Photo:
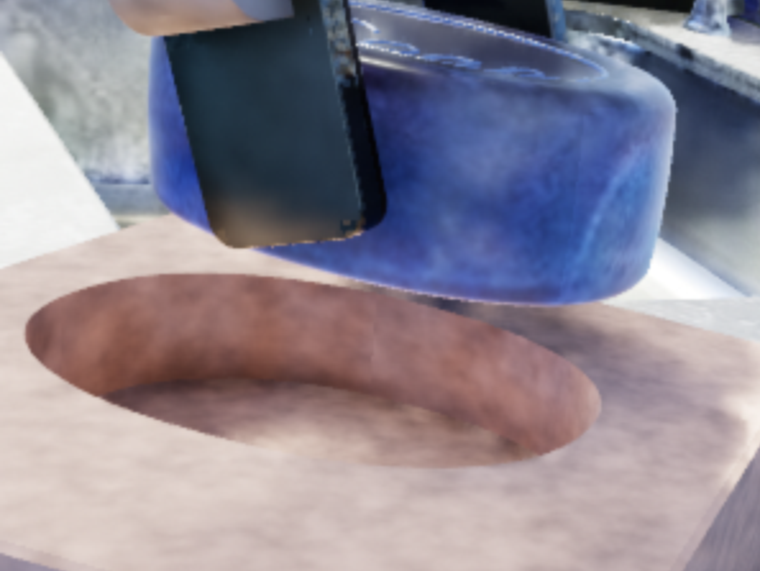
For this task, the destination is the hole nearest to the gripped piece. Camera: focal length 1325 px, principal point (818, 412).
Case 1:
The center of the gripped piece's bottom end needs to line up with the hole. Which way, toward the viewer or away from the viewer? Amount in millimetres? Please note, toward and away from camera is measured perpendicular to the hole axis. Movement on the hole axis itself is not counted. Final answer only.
Toward, 19.9 mm
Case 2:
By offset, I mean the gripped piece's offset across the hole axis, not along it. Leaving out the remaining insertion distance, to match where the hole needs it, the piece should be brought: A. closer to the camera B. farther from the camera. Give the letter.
A
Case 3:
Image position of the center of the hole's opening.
(325, 358)
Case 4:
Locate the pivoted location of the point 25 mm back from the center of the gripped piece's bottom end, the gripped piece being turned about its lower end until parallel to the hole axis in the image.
(422, 64)
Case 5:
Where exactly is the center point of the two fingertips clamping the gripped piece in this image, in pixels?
(442, 231)
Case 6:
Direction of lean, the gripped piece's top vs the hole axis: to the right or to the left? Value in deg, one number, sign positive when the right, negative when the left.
0
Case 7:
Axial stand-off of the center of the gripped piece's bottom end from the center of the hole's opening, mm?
13.3 mm
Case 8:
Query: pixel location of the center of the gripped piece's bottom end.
(407, 232)
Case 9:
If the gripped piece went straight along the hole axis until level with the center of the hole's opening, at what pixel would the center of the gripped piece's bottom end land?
(400, 315)
